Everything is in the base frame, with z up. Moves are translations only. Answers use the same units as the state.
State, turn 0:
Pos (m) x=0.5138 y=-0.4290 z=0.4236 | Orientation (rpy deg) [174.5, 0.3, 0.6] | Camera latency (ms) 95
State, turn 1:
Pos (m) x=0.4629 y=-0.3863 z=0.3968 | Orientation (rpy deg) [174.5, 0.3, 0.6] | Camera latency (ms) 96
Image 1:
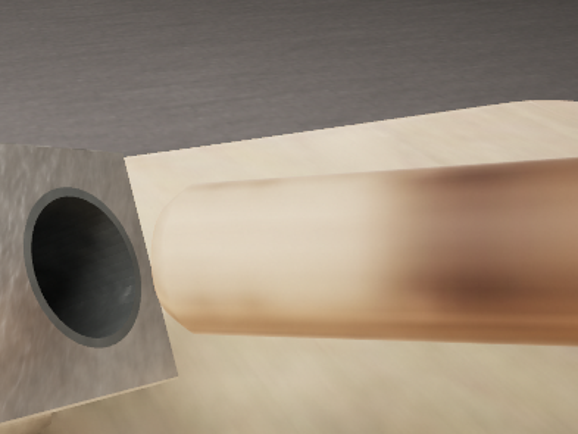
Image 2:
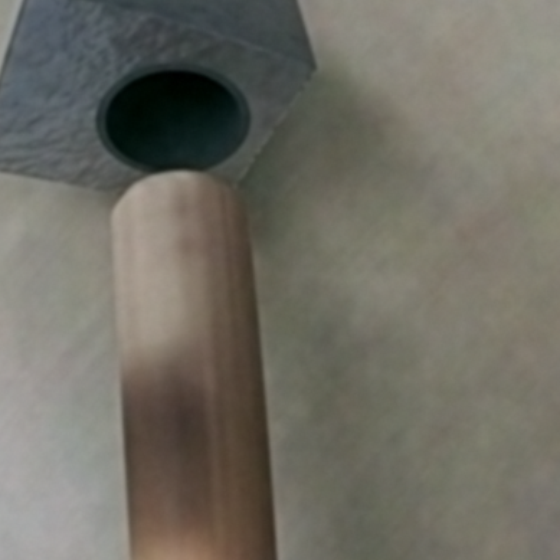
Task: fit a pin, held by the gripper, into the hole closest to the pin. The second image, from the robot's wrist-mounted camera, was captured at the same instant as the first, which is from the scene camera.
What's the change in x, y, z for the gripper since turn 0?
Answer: x=-0.0509 y=0.0427 z=-0.0268

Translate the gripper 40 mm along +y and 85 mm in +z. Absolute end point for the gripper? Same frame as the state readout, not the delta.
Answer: x=0.4629 y=-0.3463 z=0.4818
